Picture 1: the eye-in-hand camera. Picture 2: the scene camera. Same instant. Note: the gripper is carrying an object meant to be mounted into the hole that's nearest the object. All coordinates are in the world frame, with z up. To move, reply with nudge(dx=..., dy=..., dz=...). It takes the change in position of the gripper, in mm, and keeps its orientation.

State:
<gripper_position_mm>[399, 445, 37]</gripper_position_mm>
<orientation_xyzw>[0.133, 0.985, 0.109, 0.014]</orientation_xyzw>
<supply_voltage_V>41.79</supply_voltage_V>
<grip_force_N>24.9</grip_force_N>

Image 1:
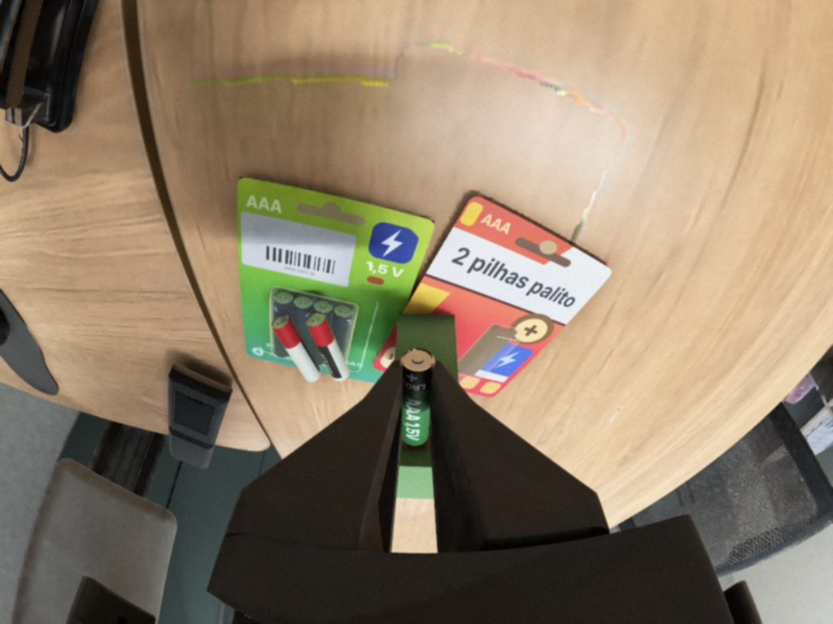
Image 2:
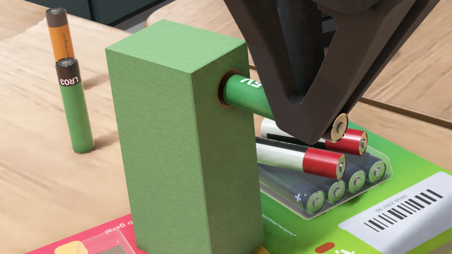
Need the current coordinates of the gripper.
[399, 445, 37]
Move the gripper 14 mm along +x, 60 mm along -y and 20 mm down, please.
nudge(dx=14, dy=-60, dz=-20)
